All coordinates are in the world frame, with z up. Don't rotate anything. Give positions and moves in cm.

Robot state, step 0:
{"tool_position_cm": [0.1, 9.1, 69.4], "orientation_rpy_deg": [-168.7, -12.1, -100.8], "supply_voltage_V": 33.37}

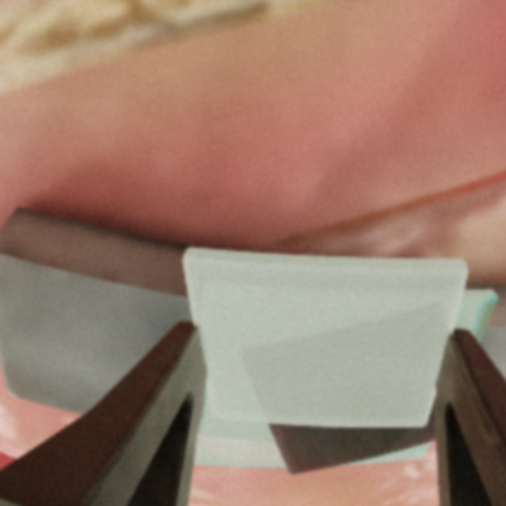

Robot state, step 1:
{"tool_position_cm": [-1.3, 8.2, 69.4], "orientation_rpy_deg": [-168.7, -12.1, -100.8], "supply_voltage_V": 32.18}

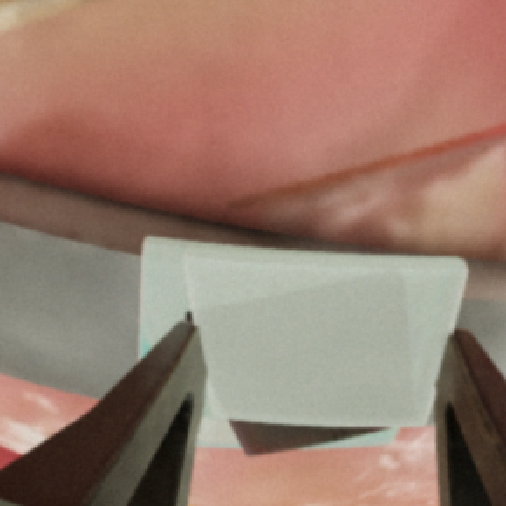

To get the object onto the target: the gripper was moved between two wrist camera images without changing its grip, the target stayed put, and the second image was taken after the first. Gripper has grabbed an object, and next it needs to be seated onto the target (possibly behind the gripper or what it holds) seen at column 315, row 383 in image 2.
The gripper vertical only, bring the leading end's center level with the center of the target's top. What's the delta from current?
[0.0, 0.0, -0.8]
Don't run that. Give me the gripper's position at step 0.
[0.1, 9.1, 69.4]
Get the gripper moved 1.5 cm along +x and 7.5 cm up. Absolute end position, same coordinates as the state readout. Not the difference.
[0.2, 8.2, 76.9]
